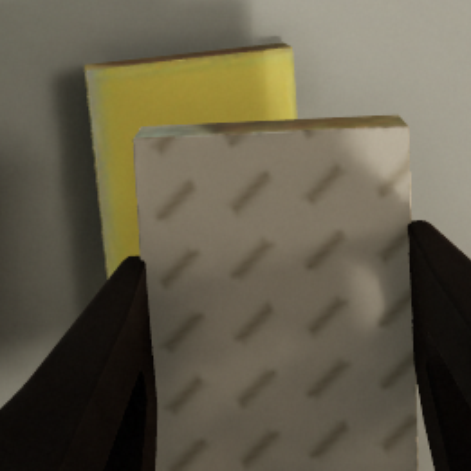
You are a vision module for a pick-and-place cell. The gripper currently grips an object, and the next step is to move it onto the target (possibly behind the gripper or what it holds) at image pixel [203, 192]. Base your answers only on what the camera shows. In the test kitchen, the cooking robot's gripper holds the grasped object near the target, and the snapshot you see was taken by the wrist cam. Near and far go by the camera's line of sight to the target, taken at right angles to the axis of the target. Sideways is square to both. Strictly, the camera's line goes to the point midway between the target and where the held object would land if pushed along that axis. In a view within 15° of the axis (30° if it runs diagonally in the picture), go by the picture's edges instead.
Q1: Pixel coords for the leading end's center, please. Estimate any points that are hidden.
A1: (277, 292)

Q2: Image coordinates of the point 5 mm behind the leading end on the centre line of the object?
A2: (278, 307)

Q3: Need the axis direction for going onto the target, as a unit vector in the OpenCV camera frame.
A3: [-0.24, -0.14, 0.96]

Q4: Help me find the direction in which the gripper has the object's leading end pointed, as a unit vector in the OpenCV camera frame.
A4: [0.00, -0.10, 0.99]

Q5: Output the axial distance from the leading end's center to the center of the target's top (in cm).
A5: 3.8

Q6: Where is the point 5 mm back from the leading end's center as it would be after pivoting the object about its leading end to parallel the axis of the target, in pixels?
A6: (287, 308)

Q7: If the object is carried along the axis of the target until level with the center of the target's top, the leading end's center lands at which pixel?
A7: (224, 202)

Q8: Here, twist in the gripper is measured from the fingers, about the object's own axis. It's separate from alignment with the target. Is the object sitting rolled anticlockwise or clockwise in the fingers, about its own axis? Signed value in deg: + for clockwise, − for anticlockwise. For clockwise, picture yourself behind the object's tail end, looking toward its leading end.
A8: +1.2

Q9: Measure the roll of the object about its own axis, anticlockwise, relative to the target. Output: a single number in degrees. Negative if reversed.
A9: -1.8

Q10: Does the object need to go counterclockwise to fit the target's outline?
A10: Yes

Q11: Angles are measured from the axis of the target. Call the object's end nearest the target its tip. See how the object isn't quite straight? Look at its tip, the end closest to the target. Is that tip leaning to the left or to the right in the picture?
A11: Right

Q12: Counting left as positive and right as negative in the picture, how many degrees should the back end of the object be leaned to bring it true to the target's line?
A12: -11.1°

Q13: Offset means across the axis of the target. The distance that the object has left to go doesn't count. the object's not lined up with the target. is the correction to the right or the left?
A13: to the left

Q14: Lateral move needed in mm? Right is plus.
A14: -2 mm

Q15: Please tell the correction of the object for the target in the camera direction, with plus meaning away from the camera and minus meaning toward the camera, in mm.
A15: -4 mm

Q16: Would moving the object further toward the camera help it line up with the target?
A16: Yes

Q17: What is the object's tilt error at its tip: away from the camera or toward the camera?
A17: The tip is off by 8.9° away from the camera.

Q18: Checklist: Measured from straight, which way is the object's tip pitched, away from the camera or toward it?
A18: The tip is pitched 8.9° away from the camera.

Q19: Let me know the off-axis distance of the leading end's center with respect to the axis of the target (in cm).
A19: 0.5
